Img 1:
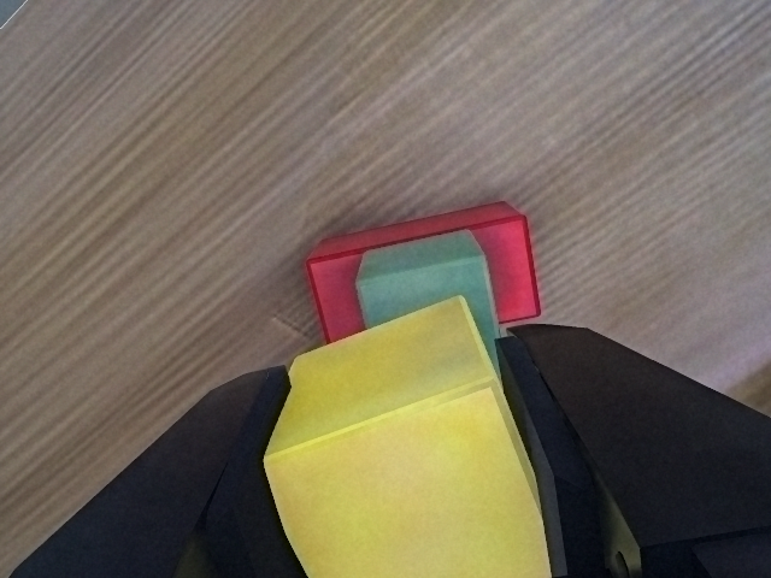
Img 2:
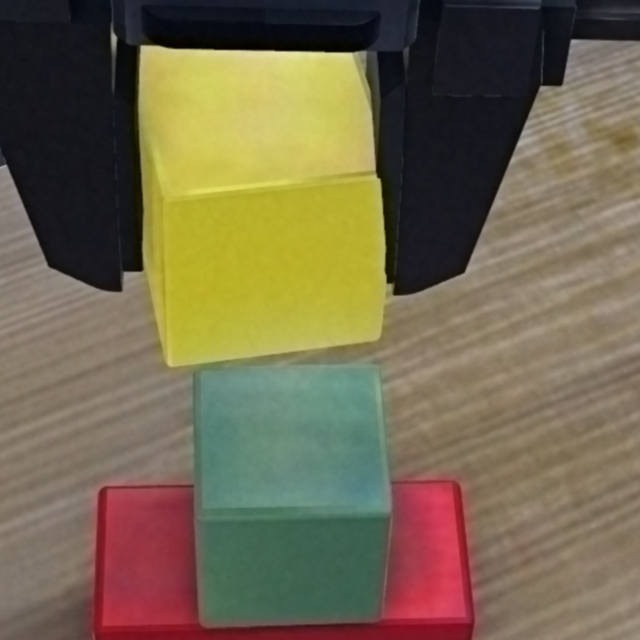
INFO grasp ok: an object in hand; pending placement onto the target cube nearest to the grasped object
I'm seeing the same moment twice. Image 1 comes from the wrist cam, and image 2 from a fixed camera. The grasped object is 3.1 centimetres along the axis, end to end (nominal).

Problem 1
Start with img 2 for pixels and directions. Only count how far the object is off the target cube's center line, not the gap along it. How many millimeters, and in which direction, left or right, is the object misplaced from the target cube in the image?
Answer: 5.3 mm, left

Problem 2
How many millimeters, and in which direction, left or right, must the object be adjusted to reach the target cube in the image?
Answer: 5.3 mm, right

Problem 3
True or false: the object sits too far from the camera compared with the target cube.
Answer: True

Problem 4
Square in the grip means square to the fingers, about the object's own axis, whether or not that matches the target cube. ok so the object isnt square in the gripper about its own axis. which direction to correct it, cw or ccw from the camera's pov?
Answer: cw

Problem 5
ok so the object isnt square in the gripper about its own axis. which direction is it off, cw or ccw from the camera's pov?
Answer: ccw

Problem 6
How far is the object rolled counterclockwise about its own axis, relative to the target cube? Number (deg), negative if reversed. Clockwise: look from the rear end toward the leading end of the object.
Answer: +9

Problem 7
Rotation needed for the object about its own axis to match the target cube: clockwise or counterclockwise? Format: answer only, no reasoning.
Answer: Clockwise

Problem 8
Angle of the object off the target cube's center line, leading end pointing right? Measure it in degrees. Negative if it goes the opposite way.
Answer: -1
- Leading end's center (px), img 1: [409, 401]
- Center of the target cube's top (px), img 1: [432, 329]
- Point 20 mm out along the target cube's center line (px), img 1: [437, 367]
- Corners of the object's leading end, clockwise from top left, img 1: [293, 356], [462, 292], [520, 445], [362, 499]
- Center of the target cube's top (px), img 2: [290, 435]
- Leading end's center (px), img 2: [254, 276]
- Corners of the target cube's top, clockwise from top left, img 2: [192, 362], [381, 359], [394, 512], [193, 517]
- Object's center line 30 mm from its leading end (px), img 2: [258, 108]
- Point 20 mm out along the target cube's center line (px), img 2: [292, 347]
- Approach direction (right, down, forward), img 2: [-0.07, 0.61, 0.79]
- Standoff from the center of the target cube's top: 33.4 mm
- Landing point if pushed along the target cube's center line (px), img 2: [255, 430]
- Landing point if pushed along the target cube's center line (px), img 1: [408, 330]

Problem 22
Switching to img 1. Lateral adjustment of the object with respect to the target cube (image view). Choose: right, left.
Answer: Right

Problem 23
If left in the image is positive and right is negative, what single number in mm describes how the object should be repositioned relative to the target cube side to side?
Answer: -5.4 mm
